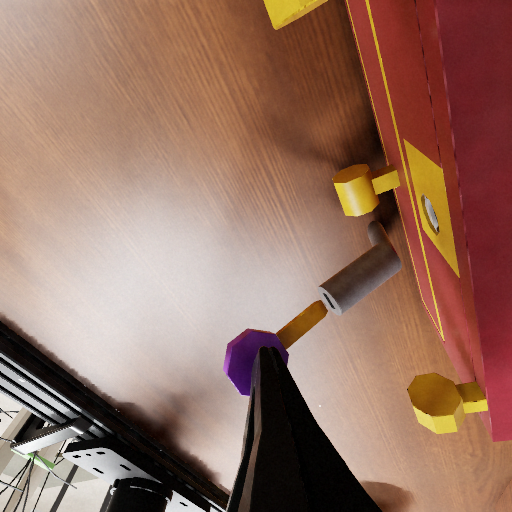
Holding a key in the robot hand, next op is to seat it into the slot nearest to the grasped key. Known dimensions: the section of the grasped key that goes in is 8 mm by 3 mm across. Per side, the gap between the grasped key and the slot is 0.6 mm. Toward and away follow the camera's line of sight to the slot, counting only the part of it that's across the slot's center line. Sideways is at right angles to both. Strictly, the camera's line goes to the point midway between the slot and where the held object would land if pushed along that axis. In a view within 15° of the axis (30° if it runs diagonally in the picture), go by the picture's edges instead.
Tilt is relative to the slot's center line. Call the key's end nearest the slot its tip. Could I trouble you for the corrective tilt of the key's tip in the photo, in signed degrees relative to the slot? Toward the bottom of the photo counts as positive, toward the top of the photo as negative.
+3°
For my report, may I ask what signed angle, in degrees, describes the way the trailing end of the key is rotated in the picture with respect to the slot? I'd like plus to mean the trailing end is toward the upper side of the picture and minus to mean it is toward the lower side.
-3°
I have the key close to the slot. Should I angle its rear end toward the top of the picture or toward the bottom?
Top
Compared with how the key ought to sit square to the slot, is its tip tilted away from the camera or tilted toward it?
Away from the camera
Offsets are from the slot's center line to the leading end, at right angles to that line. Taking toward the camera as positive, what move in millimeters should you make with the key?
-5.9 mm
